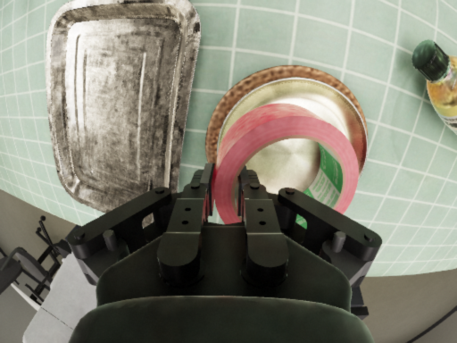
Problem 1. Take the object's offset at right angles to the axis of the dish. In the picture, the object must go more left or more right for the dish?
More right

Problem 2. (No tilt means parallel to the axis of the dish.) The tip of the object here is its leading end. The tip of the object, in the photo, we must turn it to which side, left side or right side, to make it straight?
right
